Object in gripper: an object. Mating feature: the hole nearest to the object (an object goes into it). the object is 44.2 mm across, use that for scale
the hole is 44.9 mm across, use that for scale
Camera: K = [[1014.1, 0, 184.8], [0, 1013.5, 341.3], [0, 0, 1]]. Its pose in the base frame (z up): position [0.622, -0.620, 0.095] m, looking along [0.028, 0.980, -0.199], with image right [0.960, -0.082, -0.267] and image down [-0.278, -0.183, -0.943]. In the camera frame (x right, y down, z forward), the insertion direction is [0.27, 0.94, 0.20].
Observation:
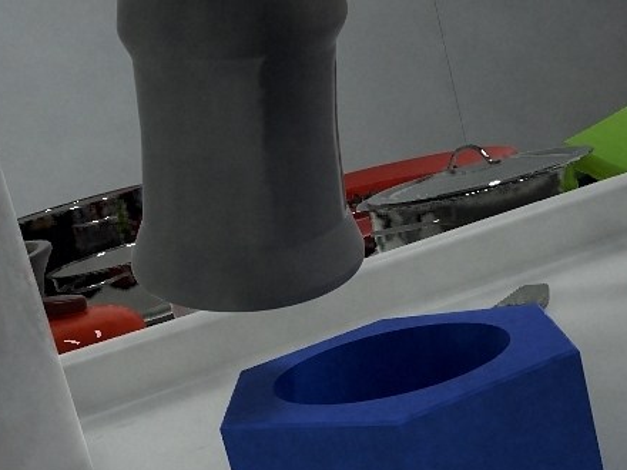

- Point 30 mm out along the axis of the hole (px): [350, 207]
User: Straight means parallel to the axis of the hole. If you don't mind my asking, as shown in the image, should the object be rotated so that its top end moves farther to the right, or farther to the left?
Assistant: Its top end should move 10.9° farther to the left.
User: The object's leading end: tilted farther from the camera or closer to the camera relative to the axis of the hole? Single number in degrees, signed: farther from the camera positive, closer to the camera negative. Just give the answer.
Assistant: 17.3
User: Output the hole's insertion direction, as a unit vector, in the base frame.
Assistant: [0.00, 0.00, -1.00]
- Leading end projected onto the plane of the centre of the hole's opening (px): [279, 381]
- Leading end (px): [247, 259]
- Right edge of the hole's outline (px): [507, 331]
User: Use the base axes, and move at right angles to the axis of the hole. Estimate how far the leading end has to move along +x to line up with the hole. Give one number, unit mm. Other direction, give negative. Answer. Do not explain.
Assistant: 20
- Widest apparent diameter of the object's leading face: 232 px
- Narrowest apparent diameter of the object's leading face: 100 px
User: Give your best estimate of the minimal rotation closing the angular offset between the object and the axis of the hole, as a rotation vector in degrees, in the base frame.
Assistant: [-19, -8, 0]
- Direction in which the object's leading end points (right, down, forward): [0.09, 0.86, 0.49]
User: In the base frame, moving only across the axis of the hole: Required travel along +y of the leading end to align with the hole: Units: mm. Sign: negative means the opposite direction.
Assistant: -8
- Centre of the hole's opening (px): [388, 360]
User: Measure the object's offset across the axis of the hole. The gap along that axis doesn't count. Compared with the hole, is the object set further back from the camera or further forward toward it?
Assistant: Further back
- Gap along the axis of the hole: 25 mm
